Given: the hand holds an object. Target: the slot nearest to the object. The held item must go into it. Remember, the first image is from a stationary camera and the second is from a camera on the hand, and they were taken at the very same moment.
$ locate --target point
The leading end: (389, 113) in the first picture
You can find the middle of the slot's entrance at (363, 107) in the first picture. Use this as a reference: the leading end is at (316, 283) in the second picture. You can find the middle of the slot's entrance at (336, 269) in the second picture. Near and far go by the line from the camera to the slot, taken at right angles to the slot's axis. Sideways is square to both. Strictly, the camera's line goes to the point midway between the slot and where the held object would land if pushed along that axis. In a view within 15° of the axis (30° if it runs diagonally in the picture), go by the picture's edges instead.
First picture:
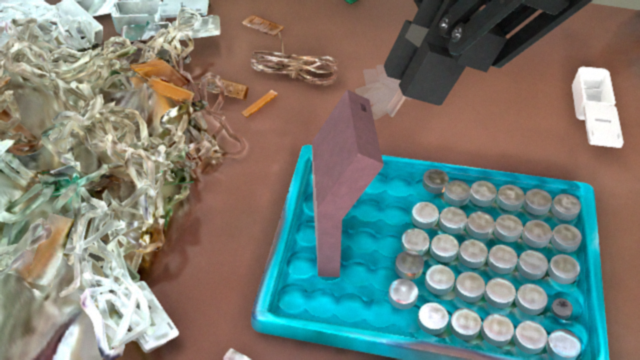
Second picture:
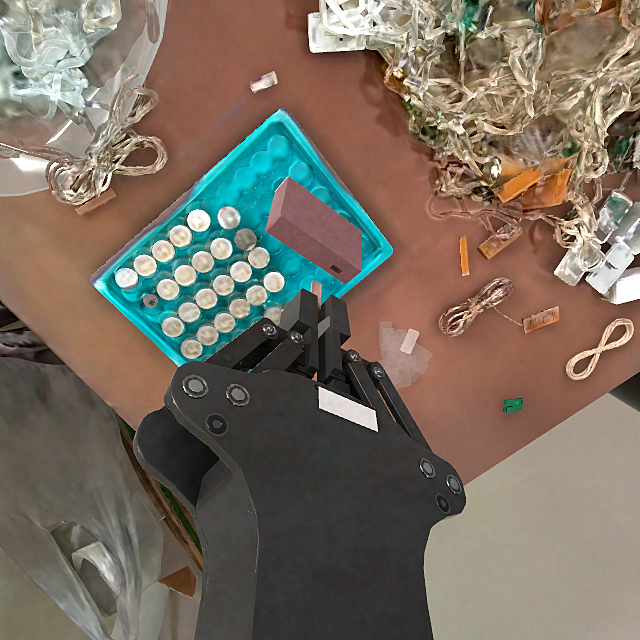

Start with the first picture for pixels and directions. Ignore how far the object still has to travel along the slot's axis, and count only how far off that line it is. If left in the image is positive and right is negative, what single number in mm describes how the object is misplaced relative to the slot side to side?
-9 mm
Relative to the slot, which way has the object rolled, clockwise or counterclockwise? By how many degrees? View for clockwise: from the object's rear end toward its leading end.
Hard to tell from this view: somewhere between 2 degrees counterclockwise and 30 degrees counterclockwise. I'd look again from closer, or from another side.
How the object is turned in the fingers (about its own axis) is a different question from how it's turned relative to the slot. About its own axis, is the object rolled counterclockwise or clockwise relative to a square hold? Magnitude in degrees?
Hard to tell from this view: somewhere between 0 degrees and 28 degrees counterclockwise. I'd look again from closer, or from another side.
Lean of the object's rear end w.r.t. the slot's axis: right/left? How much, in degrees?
2 degrees left
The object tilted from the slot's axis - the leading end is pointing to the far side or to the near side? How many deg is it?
1 degree to the far side
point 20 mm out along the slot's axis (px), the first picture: (393, 64)
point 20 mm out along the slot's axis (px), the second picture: (333, 304)
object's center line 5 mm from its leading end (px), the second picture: (316, 291)
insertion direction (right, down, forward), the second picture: [0.07, -0.74, 0.67]
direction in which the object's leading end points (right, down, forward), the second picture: [0.04, -0.72, 0.70]
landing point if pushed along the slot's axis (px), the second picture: (317, 276)
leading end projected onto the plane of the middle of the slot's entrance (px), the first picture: (383, 121)
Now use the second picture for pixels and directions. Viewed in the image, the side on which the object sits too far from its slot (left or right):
Left
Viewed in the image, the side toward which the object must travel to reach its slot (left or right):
Right
